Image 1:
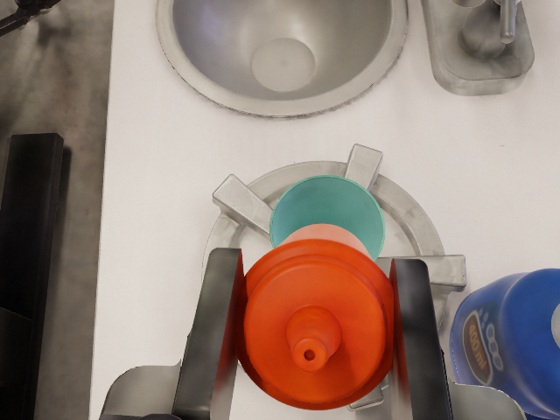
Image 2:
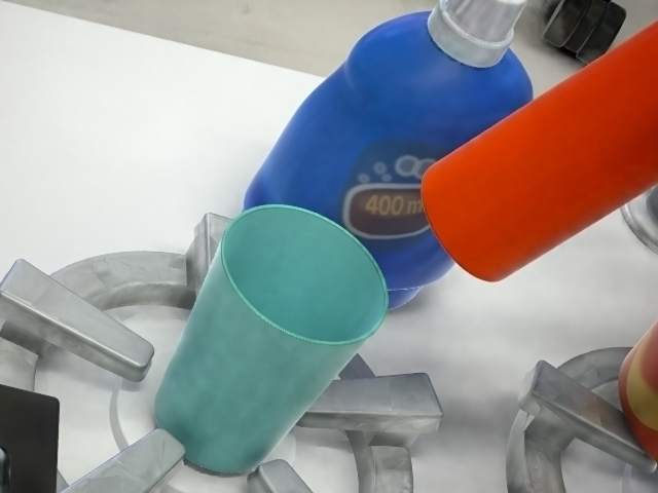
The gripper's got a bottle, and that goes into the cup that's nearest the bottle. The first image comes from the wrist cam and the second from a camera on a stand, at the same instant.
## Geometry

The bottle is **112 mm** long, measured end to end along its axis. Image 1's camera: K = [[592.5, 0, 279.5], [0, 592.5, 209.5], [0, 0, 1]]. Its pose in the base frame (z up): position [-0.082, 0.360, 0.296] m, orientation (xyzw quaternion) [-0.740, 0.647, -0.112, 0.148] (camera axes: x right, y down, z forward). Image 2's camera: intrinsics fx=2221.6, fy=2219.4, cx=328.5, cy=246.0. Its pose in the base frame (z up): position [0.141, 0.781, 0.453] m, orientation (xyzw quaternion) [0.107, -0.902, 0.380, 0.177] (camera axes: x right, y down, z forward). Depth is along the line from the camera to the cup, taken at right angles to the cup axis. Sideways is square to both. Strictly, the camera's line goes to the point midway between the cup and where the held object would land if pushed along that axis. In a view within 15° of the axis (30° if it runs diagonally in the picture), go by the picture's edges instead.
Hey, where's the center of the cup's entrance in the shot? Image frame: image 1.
[327, 227]
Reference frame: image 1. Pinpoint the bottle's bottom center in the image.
[322, 274]
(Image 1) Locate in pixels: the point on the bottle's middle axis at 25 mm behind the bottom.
[320, 283]
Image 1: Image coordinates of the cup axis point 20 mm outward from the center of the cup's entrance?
[329, 210]
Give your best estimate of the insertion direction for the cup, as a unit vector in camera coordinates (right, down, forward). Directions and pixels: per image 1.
[0.03, 0.36, 0.93]
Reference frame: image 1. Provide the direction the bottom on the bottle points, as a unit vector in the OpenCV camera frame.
[0.09, -0.01, 1.00]
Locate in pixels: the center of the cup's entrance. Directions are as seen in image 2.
[305, 273]
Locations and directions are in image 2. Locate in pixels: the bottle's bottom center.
[464, 224]
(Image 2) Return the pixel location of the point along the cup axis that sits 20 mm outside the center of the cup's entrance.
[335, 224]
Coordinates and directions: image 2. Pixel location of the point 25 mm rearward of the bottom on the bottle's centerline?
[537, 178]
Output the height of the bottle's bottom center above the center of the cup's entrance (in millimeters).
35
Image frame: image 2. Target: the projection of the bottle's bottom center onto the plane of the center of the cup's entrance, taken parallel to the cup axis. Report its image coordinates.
[407, 309]
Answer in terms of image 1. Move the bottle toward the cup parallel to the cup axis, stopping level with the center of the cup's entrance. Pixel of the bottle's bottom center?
[318, 296]
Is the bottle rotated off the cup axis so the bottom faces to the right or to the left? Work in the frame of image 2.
left
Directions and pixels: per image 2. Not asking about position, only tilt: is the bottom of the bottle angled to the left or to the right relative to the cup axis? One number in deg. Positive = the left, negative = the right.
21
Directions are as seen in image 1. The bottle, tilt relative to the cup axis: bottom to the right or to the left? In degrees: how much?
0°
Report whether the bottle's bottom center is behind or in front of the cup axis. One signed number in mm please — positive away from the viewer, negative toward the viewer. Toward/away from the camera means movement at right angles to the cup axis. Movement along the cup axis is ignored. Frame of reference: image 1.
-30
